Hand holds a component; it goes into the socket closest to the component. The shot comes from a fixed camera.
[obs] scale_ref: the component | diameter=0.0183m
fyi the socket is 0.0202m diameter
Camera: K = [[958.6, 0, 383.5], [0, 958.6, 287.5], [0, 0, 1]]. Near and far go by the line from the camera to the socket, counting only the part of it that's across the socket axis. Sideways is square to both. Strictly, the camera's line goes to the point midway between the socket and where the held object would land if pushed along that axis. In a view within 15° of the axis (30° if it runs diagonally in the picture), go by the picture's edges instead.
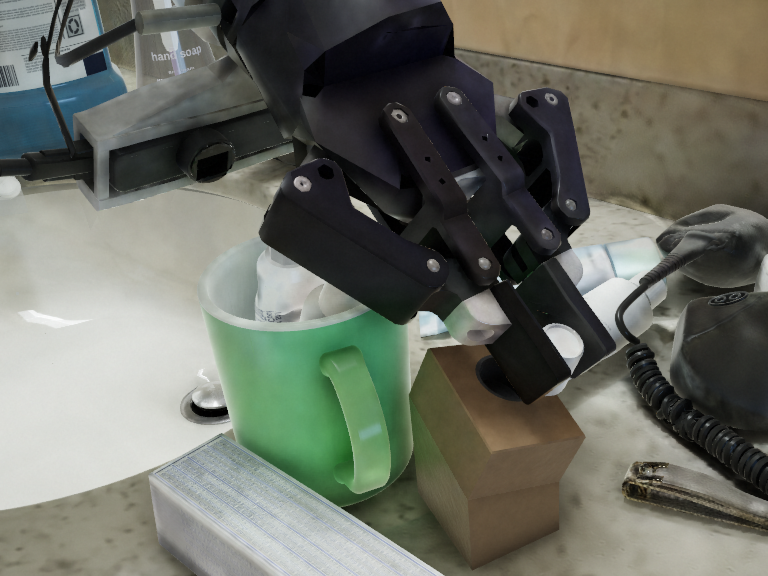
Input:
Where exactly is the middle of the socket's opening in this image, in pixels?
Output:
[506, 377]
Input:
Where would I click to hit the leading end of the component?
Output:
[540, 375]
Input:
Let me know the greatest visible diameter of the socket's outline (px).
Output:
59
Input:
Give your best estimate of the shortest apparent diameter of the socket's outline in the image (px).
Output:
37
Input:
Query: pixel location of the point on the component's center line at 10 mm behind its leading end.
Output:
[551, 357]
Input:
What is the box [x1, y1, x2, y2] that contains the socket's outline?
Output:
[479, 357, 534, 398]
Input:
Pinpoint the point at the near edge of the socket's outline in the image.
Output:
[497, 394]
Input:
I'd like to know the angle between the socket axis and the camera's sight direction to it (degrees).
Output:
51
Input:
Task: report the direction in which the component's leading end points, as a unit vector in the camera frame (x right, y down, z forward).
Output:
[-0.26, 0.64, 0.72]
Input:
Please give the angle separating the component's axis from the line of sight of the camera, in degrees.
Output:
44
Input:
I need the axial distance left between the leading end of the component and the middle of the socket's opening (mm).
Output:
5.9
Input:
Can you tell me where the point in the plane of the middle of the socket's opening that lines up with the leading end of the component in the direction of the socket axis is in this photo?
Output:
[534, 386]
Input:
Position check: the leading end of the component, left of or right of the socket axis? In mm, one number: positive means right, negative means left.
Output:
9.7
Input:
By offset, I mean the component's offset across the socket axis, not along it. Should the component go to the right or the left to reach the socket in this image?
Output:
The left
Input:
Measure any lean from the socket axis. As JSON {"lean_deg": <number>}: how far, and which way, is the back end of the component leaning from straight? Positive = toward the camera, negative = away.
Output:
{"lean_deg": 8}
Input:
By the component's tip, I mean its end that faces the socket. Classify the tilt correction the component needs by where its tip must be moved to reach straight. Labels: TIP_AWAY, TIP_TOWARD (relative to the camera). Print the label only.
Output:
TIP_TOWARD
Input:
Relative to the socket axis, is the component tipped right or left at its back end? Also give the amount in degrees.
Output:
3° right
